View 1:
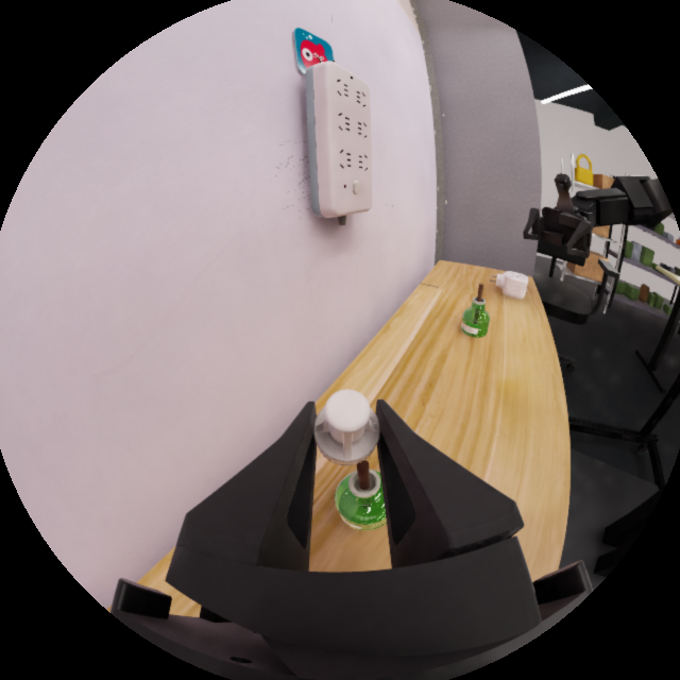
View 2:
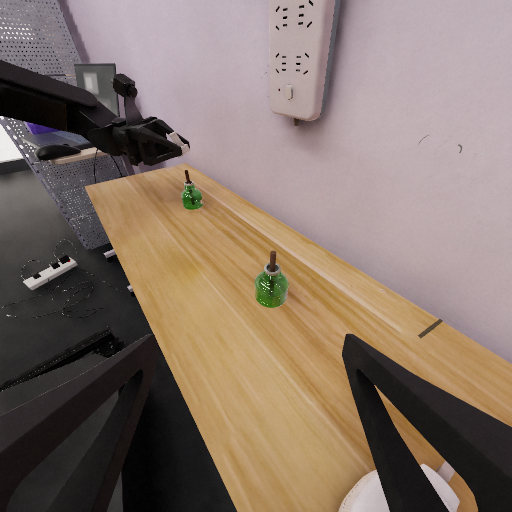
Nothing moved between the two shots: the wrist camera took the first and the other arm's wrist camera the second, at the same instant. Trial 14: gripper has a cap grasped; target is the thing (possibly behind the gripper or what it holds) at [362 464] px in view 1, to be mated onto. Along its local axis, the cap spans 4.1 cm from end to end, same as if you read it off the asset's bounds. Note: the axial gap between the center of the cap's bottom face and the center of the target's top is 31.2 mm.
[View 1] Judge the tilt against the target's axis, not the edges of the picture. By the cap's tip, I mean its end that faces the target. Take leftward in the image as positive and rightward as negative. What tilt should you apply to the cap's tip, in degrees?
-3°
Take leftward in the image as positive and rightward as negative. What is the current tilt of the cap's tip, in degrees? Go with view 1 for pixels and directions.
3°
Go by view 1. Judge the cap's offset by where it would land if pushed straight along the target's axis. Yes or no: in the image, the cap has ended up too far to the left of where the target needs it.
Yes
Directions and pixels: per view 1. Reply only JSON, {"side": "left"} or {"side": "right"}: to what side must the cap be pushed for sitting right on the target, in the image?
{"side": "right"}
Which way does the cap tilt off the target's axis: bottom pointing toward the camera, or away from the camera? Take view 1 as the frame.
Away
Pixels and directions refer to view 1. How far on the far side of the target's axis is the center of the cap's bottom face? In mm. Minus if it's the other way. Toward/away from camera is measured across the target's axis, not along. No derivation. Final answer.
1
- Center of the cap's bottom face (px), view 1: [346, 435]
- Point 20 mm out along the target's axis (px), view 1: [360, 447]
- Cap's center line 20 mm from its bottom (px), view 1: [347, 425]
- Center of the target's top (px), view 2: [186, 170]
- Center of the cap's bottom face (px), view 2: [184, 154]
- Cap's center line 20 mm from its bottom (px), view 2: [178, 144]
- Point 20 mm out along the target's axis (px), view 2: [184, 160]
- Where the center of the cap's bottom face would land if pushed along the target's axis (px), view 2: [187, 169]
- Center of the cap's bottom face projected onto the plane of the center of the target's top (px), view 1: [351, 464]
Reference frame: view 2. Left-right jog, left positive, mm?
4 mm
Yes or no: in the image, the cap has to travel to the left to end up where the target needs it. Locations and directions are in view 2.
Yes
